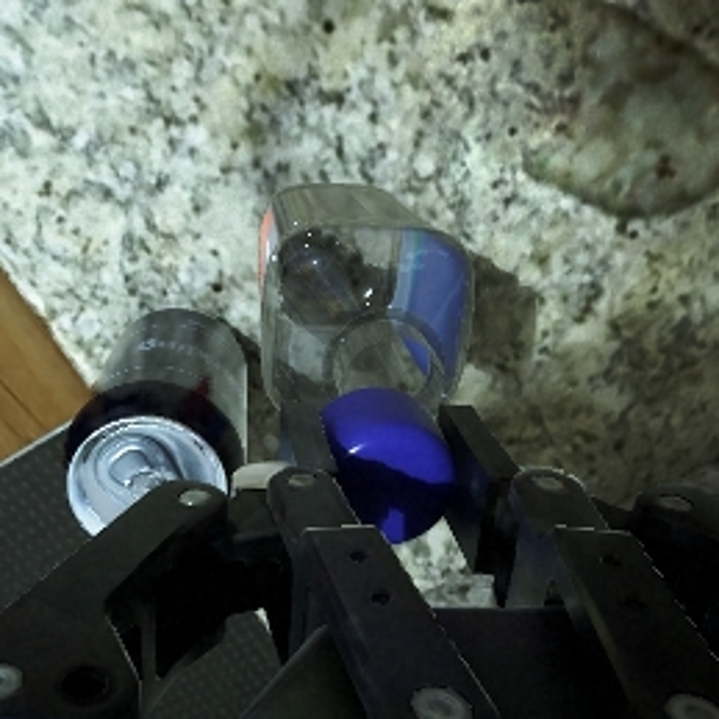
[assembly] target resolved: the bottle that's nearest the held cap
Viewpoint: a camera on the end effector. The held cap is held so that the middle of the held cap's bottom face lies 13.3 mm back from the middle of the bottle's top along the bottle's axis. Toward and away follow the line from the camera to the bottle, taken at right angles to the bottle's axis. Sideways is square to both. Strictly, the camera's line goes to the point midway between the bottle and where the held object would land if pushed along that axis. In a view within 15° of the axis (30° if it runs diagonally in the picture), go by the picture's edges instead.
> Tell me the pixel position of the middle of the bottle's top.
[392, 388]
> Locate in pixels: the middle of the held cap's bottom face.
[370, 447]
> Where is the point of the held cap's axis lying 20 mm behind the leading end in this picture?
[388, 495]
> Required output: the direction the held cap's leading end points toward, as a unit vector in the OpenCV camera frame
[-0.02, -0.48, 0.88]
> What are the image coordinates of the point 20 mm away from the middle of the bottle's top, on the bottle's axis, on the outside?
[408, 420]
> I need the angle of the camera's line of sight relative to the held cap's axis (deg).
32 degrees
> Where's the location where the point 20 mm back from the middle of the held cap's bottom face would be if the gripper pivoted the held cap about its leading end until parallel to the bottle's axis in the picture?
[384, 489]
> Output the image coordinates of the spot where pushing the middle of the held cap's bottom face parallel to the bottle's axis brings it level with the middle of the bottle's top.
[362, 424]
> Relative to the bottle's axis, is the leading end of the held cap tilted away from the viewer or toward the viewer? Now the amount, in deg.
Toward, 5 degrees
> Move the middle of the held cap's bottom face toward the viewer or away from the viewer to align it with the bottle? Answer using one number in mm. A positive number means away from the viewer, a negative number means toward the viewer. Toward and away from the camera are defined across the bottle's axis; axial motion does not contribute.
-6.1
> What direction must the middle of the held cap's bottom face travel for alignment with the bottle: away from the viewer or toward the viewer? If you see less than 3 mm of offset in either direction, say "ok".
Toward
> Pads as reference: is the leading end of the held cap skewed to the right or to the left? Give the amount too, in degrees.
Left, 1 degree
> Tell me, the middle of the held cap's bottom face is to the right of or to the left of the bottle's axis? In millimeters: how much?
Left, 10.1 mm
